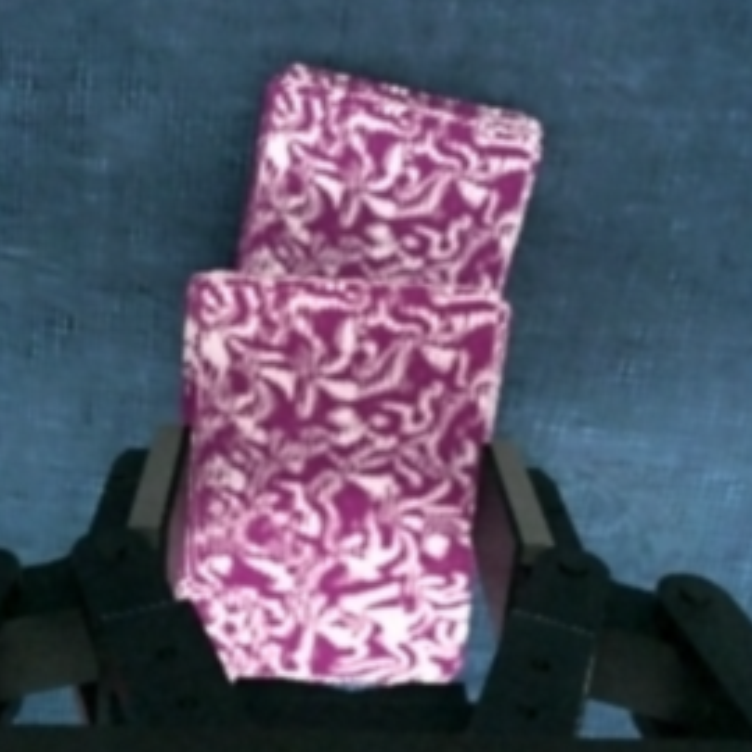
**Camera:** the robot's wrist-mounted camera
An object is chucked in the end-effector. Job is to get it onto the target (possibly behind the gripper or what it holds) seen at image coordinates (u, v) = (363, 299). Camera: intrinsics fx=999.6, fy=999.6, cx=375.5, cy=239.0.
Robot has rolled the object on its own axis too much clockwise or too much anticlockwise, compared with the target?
anticlockwise

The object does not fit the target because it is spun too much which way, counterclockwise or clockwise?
counterclockwise

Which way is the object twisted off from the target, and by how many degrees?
Counterclockwise, 7°

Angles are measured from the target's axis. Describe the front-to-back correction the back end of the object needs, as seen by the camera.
Leaning away from the camera

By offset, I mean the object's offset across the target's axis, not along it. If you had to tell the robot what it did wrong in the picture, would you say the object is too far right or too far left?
I'd say it's too far left.

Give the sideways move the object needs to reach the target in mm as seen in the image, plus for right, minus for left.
+1.5 mm

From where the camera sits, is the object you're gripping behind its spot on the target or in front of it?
Behind

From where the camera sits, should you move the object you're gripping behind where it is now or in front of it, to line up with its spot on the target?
In front

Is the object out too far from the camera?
Yes

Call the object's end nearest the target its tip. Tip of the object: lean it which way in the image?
Right

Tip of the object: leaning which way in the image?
Left

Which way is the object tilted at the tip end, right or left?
Left
